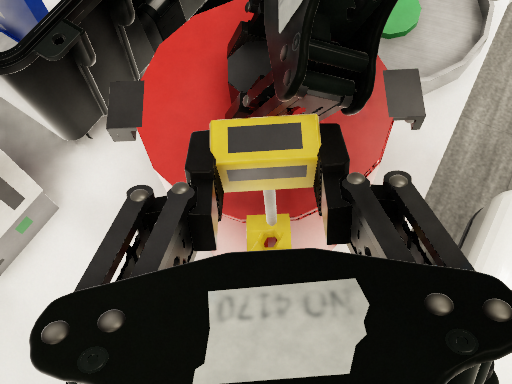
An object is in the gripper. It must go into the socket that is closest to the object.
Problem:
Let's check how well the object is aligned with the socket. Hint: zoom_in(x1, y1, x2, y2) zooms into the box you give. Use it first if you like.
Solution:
zoom_in(220, 170, 320, 270)
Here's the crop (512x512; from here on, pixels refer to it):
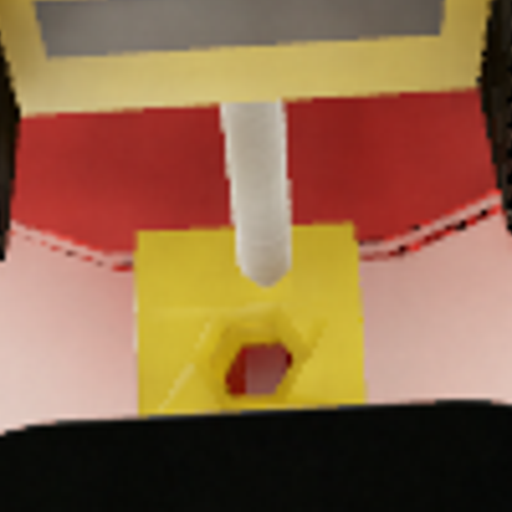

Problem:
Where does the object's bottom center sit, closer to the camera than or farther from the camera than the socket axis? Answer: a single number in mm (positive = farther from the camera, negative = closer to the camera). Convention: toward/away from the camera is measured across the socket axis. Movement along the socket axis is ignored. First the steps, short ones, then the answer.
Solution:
Bottom at (267, 279), socket at (249, 355)
Gap along the axis ≈ 8.5 mm
Pushed straight in, it lands at (269, 314)
Its miss has a component of 39.2 px farther from the camera
Scale that way ≈ 12.11 px/mm
Offset = 39.2 / 12.11 = 3.2 mm
So: +3.2

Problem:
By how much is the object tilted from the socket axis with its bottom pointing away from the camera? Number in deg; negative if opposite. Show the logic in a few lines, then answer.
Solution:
Bottom at (267, 279)
50 mm back along its center line: (244, 13)
If it were straight, that would be at (251, 10)
The difference has a component of 1.7 px closer to the camera
At about 15.19 px/mm, that's 1.7 / 15.19 = 0.1 mm
Its upper end leans asin(0.1 / 50) = 0° that way
So: 0
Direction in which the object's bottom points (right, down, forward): [0.05, 0.37, 0.93]
